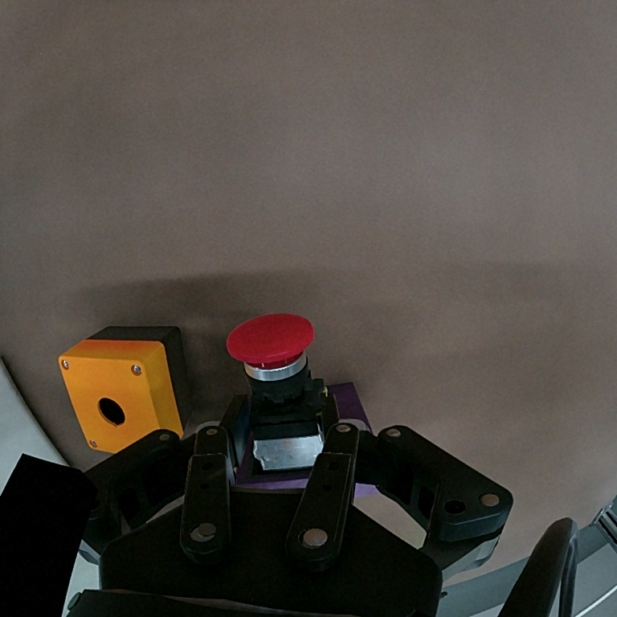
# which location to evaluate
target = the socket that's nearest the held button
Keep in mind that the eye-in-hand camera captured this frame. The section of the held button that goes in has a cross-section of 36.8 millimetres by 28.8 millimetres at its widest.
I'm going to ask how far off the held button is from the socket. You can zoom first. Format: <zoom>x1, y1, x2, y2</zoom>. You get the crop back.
<zoom>160, 240, 420, 500</zoom>
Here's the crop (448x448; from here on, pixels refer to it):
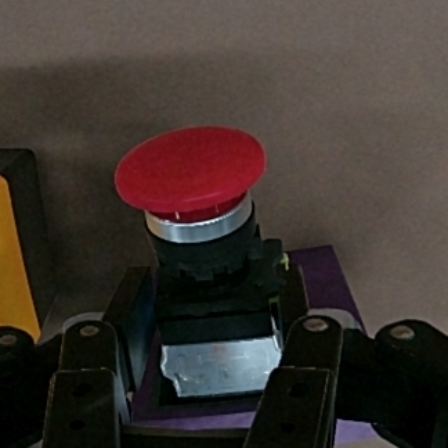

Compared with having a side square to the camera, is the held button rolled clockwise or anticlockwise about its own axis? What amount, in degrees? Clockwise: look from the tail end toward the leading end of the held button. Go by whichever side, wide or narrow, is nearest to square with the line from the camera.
clockwise, 8°

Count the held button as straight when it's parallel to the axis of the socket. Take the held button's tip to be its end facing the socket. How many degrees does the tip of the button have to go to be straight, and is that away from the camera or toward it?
6°, toward the camera

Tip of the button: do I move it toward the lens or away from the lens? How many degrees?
Toward the lens, 6°

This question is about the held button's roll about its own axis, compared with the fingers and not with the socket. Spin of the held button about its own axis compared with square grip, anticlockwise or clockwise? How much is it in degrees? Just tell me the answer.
anticlockwise, 2°

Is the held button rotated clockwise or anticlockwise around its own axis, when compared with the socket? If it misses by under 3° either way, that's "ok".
ok

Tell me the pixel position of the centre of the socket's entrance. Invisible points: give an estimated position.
[217, 370]

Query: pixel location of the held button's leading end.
[229, 365]

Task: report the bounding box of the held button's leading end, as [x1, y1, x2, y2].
[180, 330, 282, 402]

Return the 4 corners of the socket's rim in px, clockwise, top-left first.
[165, 347], [269, 335], [278, 394], [158, 406]

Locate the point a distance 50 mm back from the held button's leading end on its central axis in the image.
[205, 244]

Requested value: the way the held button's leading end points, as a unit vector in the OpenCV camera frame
[0.11, 0.92, 0.37]

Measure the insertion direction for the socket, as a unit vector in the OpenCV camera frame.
[0.12, 0.96, 0.27]

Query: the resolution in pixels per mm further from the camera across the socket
2.0

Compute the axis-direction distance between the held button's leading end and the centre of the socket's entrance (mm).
2 mm

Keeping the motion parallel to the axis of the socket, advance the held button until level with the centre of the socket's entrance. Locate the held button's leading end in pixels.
[230, 368]

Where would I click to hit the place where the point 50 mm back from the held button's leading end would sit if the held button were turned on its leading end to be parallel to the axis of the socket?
[205, 235]

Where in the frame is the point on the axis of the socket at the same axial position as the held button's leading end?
[216, 366]
